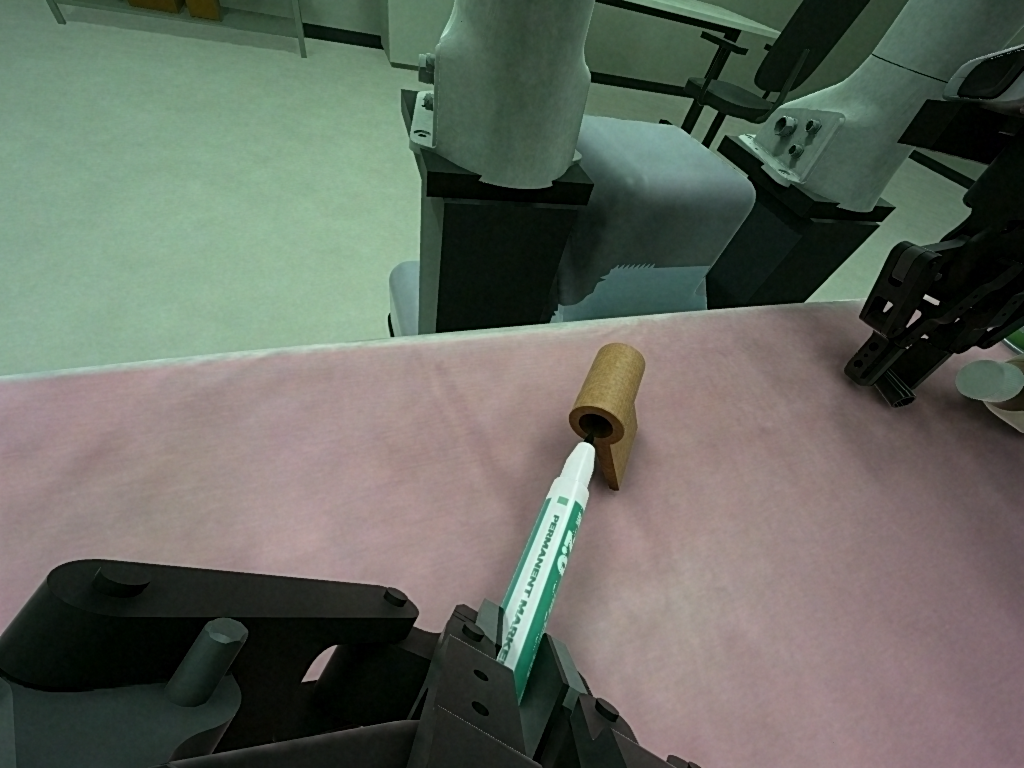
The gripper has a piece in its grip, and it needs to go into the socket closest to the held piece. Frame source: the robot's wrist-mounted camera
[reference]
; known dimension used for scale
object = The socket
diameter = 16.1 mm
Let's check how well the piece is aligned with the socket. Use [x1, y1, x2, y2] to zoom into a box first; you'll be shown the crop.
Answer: [530, 410, 660, 540]
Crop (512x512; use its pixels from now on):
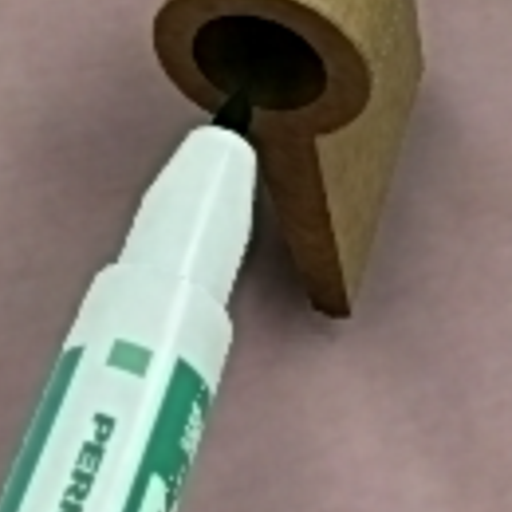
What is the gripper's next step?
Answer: Shift the piece 3.0 mm closer to the camera. Then push it straight in.
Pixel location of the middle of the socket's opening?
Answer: x=258, y=63
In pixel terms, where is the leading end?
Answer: x=243, y=92
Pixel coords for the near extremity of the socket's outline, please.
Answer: x=274, y=21
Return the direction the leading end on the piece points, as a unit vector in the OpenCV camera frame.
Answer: [0.41, -0.65, 0.65]
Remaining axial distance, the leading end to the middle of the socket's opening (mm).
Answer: 2.4 mm
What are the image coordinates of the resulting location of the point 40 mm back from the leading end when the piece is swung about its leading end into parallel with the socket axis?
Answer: x=130, y=381
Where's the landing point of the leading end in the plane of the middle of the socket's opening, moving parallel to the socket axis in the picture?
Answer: x=249, y=77
